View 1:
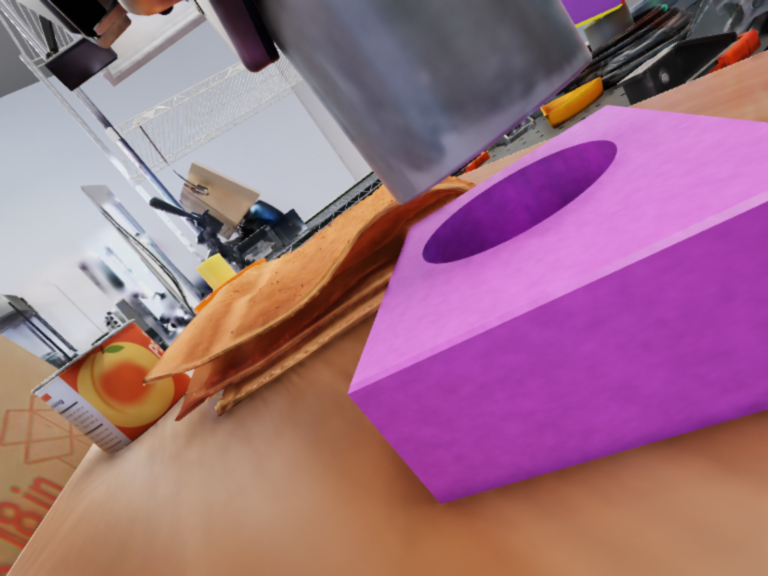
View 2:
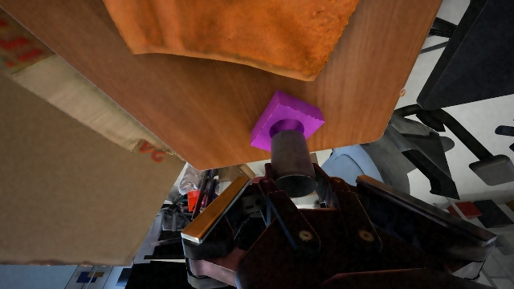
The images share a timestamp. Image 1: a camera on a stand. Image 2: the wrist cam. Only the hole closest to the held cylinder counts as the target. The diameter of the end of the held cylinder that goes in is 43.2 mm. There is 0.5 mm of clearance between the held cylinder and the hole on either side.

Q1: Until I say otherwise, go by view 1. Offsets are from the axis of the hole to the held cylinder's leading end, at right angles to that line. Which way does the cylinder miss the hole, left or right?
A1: right
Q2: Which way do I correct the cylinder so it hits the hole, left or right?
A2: left
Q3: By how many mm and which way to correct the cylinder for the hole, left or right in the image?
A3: 2 mm left
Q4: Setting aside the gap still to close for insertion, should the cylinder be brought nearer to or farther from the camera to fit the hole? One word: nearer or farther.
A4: farther
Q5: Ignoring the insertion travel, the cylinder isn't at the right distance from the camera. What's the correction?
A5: Move it farther from the camera.
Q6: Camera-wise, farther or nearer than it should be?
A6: Nearer
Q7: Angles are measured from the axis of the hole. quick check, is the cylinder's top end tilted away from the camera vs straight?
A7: yes
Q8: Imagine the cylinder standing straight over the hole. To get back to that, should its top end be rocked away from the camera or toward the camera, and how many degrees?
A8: Toward the camera, 4 degrees.
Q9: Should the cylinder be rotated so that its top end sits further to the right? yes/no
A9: yes
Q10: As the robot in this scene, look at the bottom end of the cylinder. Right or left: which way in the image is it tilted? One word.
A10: right
